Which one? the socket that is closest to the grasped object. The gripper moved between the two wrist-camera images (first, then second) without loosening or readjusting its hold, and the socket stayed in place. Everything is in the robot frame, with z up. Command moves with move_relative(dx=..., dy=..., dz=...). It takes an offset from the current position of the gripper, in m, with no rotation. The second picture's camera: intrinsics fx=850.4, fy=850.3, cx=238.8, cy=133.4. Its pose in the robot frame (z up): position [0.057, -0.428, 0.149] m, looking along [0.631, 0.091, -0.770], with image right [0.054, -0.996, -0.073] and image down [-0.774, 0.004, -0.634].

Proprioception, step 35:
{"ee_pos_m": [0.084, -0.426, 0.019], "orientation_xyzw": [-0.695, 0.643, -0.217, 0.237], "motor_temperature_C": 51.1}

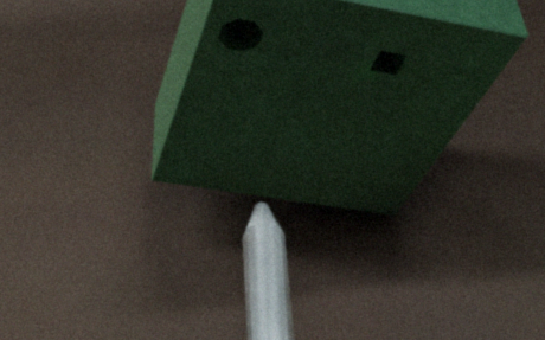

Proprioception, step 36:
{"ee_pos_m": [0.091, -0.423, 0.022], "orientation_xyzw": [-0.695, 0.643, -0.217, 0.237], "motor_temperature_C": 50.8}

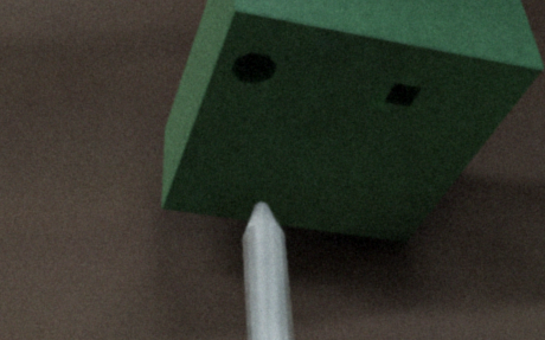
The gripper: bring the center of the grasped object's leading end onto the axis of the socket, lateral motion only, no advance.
move_relative(dx=0.000, dy=0.000, dz=0.003)
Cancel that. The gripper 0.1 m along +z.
move_relative(dx=0.000, dy=0.000, dz=0.100)
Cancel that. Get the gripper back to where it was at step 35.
move_relative(dx=-0.007, dy=-0.003, dz=-0.003)
